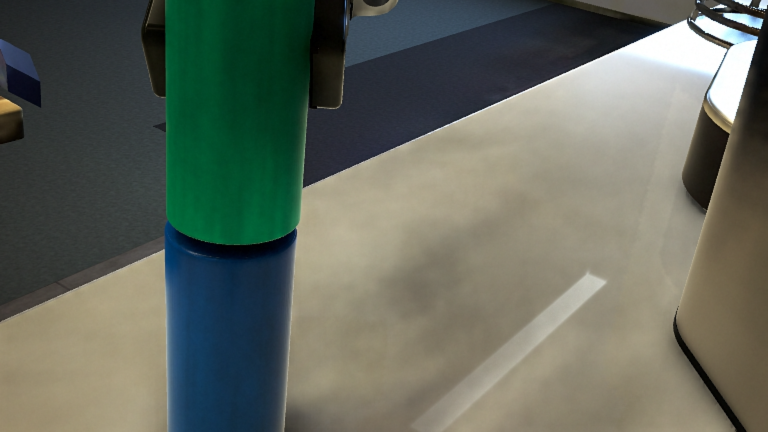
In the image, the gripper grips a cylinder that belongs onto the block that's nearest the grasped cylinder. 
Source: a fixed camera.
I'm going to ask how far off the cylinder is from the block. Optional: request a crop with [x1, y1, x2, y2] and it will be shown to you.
[0, 0, 360, 360]
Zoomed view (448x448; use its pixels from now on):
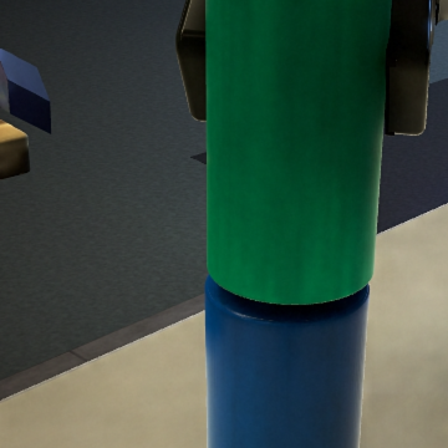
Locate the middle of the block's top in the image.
(288, 281)
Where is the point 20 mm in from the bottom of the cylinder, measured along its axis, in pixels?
(294, 164)
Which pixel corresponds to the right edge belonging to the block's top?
(370, 283)
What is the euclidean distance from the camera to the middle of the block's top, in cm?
20.1 cm
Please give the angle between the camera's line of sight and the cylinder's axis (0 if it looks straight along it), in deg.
65 deg
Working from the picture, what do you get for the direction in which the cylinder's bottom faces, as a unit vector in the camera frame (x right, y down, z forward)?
[-0.10, 0.90, 0.42]
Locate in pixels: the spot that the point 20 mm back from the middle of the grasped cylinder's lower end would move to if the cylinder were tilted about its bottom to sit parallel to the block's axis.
(294, 166)
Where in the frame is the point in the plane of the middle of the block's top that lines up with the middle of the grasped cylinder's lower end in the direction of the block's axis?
(291, 282)
